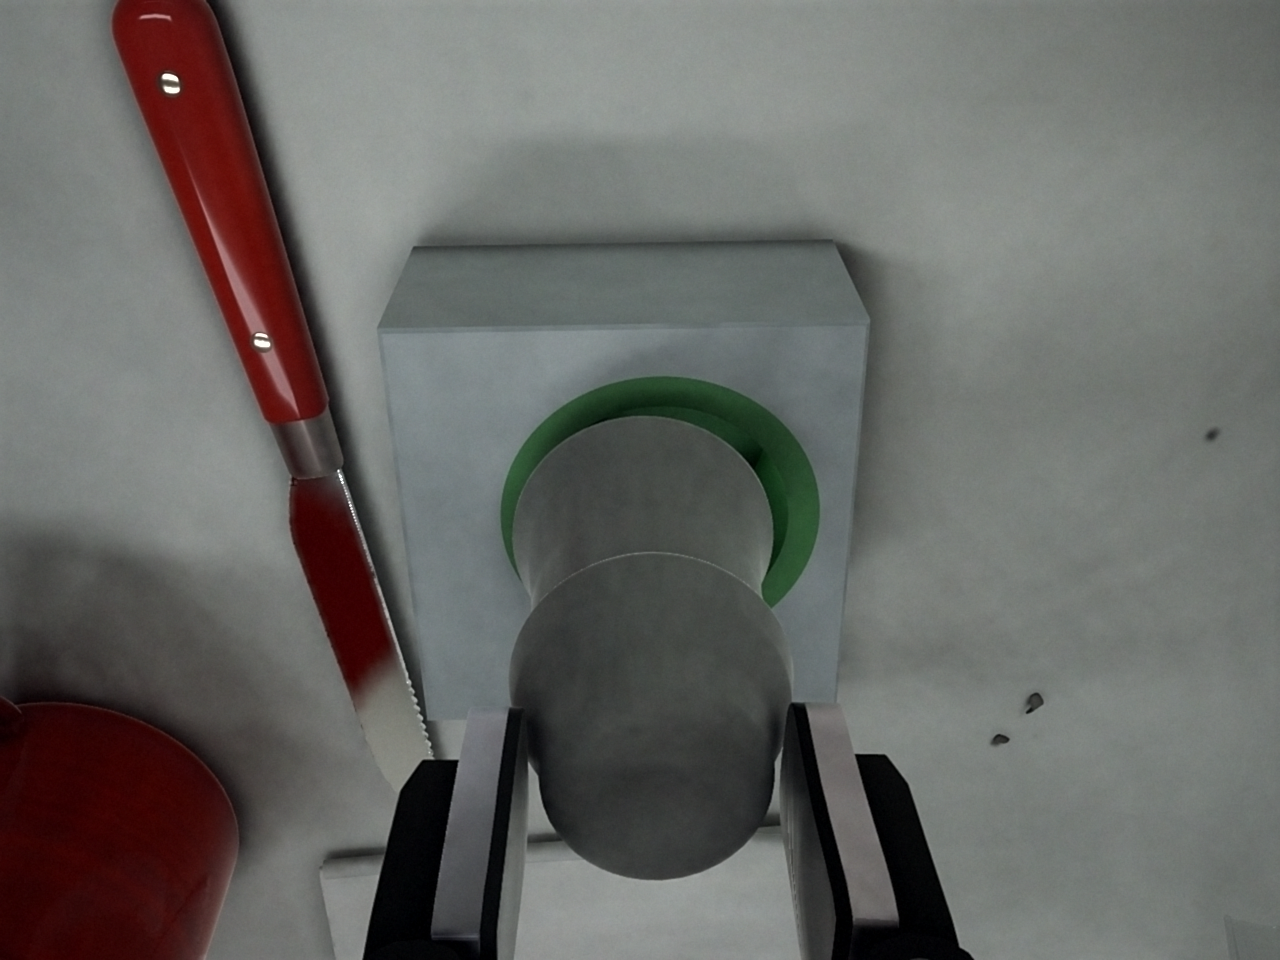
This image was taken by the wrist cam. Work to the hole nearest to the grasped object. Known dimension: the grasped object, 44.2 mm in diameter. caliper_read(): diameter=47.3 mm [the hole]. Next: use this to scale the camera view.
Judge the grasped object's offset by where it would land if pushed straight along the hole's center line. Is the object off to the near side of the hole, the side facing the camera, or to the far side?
near

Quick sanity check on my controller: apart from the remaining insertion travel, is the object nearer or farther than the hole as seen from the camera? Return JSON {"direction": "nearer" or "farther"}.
{"direction": "nearer"}

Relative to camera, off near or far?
Near

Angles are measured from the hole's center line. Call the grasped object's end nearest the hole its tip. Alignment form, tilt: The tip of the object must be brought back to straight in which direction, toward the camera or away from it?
The tip must be brought back 6° toward the camera.

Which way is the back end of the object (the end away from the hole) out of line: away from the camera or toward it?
Toward it

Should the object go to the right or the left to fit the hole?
It should go to the right.

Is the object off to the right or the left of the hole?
It's off to the left.
